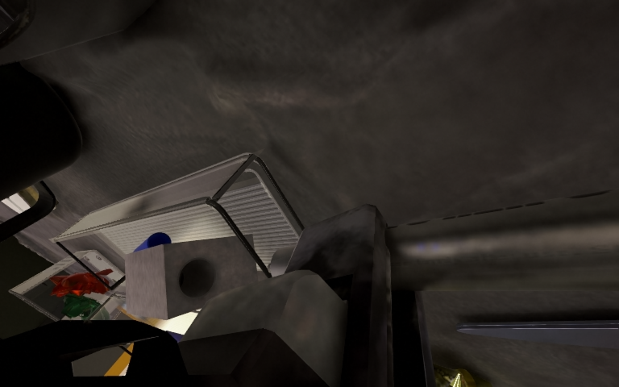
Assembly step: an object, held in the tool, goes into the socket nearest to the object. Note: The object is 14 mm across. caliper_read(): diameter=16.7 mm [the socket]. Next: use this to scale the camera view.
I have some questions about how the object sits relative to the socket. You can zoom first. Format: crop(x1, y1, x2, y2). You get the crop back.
crop(140, 187, 340, 387)
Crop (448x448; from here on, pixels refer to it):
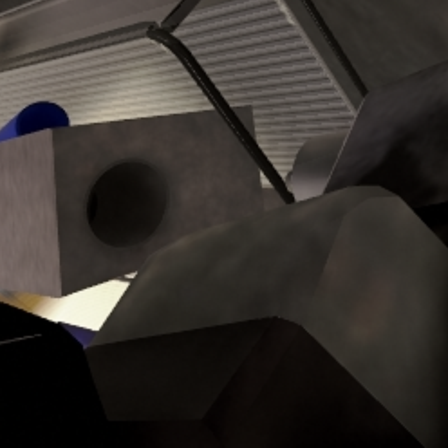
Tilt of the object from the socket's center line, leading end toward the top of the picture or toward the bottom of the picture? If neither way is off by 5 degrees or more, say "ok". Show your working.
Leading end at (289, 181)
10 mm back along its center line: (334, 178)
If it were straight, that would be at (337, 177)
The difference has a component of 0.0 px toward the bottom of the picture
At about 7.45 px/mm, that's 0.0 / 7.45 = 0.0 mm
Its tail end leans asin(0.0 / 10) = 0° that way
Final answer: ok
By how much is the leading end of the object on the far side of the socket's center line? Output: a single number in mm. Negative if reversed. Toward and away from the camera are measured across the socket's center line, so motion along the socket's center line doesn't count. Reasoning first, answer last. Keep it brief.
Leading end at (289, 181), socket at (128, 203)
Gap along the axis ≈ 50.0 mm
Pushed straight in, it lands at (125, 195)
Its miss has a component of 3.6 px nearer to the camera
Scale that way ≈ 4.79 px/mm
Offset = 3.6 / 4.79 = 0.8 mm
Final answer: -0.8
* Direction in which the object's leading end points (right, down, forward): [-0.73, 0.25, 0.63]
